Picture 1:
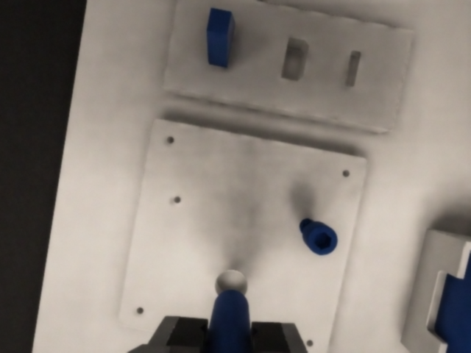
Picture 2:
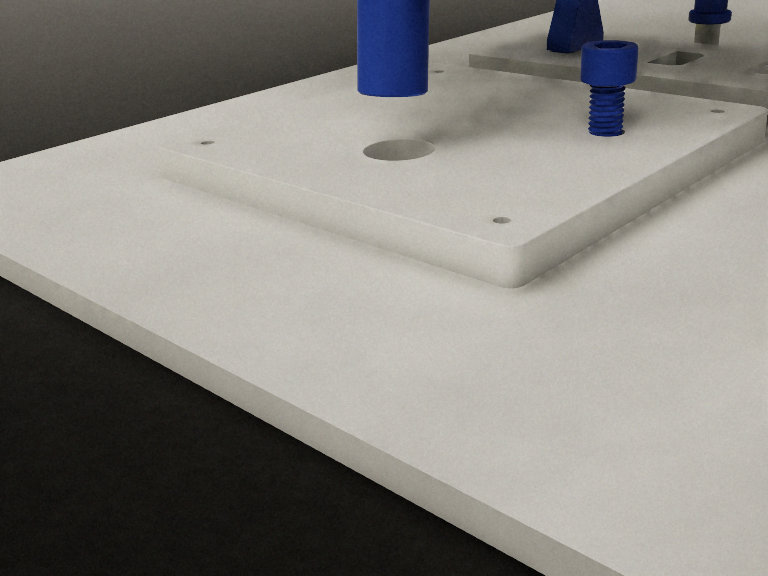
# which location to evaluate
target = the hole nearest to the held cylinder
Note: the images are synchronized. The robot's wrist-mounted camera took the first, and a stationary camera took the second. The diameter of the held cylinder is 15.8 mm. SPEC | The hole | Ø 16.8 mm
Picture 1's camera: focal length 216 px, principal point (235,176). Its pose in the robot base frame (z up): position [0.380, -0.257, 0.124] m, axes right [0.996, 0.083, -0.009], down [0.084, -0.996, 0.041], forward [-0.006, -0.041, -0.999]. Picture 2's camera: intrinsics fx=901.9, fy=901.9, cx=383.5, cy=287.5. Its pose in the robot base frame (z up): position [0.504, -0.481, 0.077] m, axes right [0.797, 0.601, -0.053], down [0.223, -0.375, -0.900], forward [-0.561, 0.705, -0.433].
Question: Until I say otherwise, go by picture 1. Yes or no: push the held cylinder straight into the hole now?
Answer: No. Swing the held cylinder's back end 7° away from the camera, pivoting on its leading end. Shift the held cylinder 2 mm towards the camera. Then push it straight in.
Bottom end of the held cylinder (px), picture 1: (231,307)
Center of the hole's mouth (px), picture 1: (231,286)
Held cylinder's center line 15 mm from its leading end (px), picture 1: (229,327)
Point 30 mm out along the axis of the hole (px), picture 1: (229,329)
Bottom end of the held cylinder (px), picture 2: (392,92)
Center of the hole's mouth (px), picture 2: (399,149)
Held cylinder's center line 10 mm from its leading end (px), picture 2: (392,46)
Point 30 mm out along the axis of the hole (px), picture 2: (392,16)
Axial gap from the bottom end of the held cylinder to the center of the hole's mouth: 14 mm
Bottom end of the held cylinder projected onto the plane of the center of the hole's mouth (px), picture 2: (395,151)
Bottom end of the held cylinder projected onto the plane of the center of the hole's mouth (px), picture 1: (232,290)
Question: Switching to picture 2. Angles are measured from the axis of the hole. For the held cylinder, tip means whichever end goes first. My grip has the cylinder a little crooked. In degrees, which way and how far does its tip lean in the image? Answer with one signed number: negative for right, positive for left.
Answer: 3°
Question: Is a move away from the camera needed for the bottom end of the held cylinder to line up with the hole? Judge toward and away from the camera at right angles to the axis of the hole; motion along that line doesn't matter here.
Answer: Yes
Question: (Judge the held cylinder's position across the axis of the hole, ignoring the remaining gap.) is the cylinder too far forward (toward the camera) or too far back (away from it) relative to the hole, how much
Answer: too far forward, 2 mm
